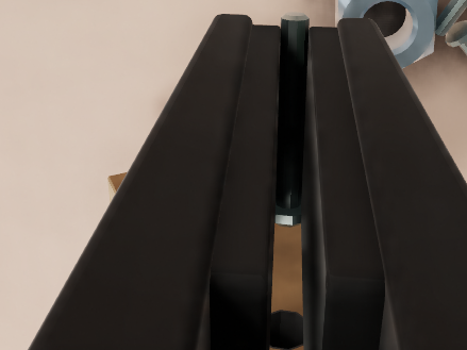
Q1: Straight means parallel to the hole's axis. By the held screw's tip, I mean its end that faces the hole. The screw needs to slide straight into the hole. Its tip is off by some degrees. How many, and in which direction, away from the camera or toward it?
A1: 5 degrees, toward the camera.
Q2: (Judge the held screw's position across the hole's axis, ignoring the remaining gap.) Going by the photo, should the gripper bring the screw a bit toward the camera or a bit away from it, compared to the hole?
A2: A bit away from the camera, 4 mm.
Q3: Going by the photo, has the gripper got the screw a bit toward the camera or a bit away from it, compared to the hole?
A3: A bit toward the camera, 4 mm.
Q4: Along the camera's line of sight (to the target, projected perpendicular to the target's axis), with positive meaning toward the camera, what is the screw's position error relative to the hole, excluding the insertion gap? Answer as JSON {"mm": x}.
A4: {"mm": 4}
